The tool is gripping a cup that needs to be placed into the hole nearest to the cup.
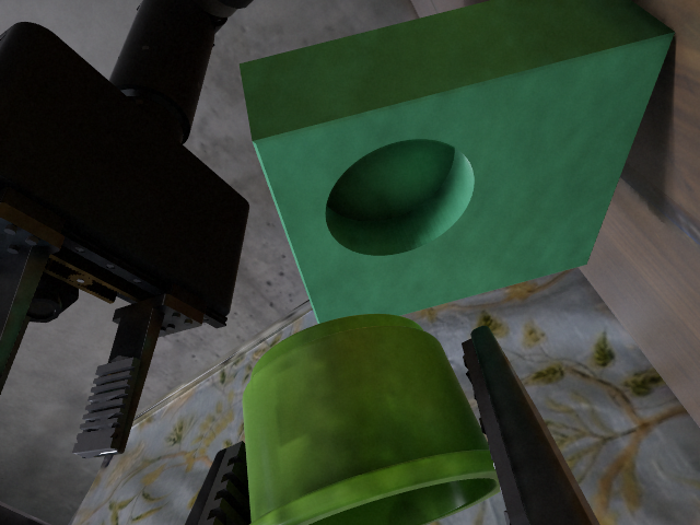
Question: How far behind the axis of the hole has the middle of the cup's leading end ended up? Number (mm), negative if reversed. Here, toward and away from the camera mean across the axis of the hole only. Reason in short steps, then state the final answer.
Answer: Leading end at (340, 361), hole at (400, 203)
Gap along the axis ≈ 54.7 mm
Pushed straight in, it lands at (298, 191)
Its miss has a component of 45.0 px toward the viewer
Scale that way ≈ 2.47 px/mm
Offset = 45.0 / 2.47 = 18.2 mm
Answer: -18.2

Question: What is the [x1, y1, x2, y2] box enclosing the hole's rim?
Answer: [325, 139, 474, 255]

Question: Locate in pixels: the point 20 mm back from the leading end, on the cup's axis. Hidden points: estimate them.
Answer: (365, 456)

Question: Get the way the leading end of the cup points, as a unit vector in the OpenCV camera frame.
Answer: [-0.25, -0.78, 0.57]

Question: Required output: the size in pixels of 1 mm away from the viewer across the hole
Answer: 2.3

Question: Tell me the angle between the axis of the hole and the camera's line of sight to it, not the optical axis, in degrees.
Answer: 47

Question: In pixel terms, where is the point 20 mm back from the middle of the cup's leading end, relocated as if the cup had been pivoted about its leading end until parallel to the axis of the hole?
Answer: (362, 455)

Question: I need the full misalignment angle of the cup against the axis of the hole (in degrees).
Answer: 4
